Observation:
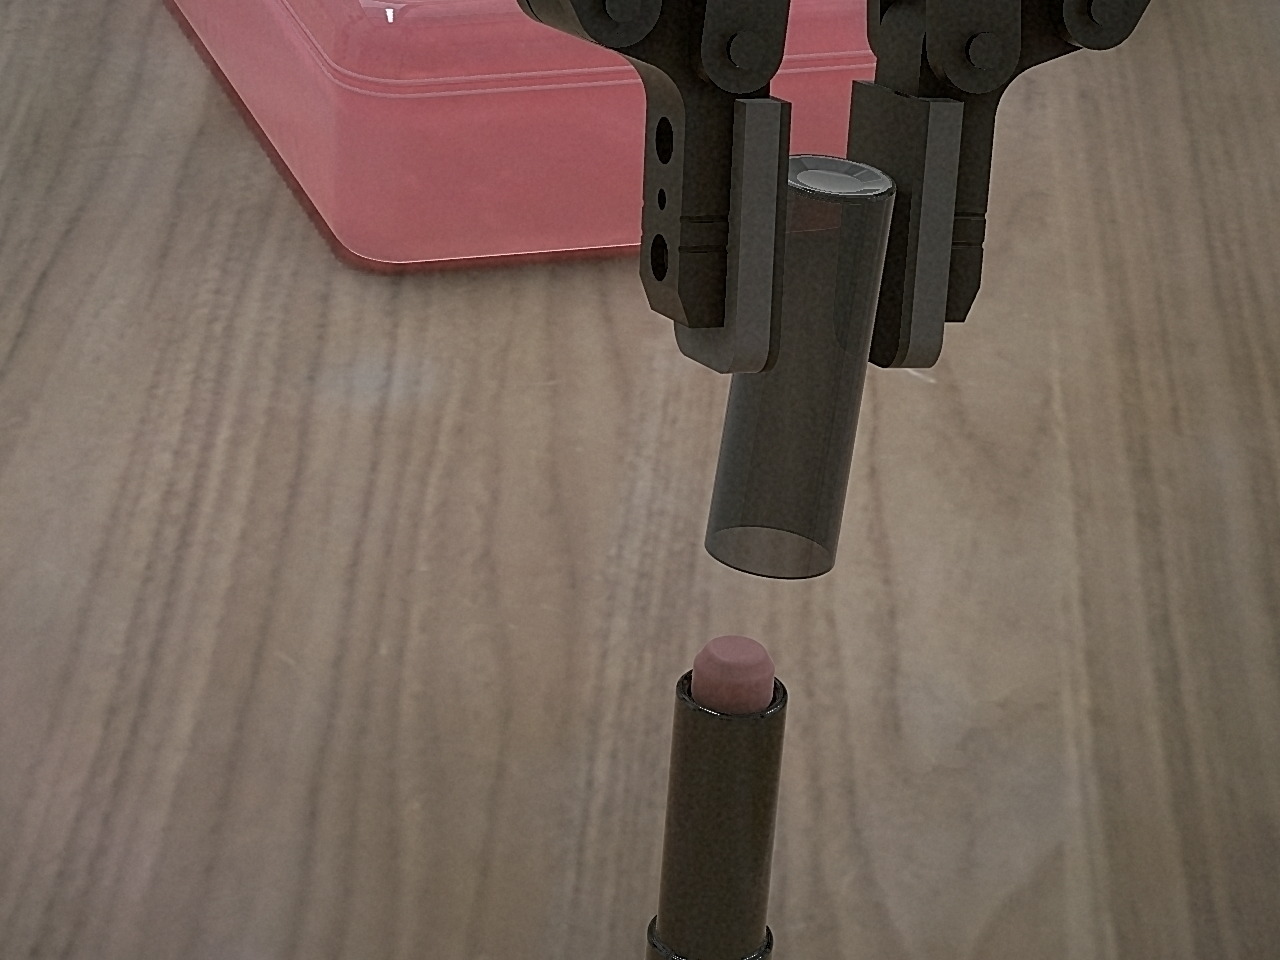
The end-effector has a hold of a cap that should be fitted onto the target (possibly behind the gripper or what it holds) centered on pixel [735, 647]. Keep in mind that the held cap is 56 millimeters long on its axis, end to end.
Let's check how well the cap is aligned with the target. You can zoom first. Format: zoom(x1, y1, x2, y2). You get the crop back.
zoom(530, 310, 970, 750)
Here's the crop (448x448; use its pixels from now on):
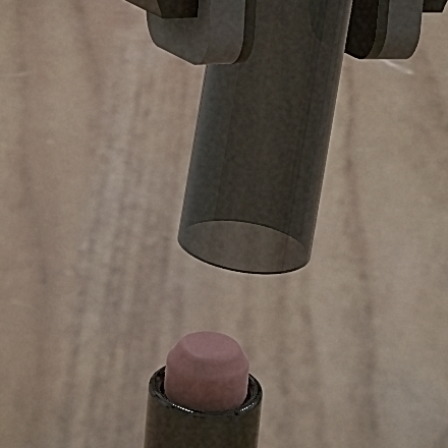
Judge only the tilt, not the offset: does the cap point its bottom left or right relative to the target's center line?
left
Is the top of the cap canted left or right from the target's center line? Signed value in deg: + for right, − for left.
4
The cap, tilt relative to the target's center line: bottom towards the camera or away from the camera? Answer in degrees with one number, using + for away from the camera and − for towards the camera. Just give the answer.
-5
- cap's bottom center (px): (243,247)
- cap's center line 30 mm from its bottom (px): (276,45)
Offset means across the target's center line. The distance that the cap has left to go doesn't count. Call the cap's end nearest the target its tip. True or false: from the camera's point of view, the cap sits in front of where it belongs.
False
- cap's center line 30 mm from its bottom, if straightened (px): (261,51)
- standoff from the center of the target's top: 13 mm
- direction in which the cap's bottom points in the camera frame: [-0.14, 0.92, 0.37]
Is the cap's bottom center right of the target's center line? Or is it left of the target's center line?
right
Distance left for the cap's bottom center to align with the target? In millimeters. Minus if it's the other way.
4
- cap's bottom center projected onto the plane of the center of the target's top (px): (236,330)
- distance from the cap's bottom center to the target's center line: 6 mm
